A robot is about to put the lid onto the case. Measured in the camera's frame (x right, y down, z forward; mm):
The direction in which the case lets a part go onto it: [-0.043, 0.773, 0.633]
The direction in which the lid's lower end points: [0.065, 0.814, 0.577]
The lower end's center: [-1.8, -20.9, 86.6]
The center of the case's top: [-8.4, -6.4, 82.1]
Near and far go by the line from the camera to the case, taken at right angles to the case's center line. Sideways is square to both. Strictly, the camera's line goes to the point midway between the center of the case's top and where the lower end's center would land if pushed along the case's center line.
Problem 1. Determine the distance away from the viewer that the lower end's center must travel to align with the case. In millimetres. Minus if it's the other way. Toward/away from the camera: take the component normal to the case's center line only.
-12.4

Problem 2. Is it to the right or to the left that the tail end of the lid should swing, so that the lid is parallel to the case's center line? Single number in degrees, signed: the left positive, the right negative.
-6

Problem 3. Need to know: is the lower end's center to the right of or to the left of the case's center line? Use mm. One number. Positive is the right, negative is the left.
6.8

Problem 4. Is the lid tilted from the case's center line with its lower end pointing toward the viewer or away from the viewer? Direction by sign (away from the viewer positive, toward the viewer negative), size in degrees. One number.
-4
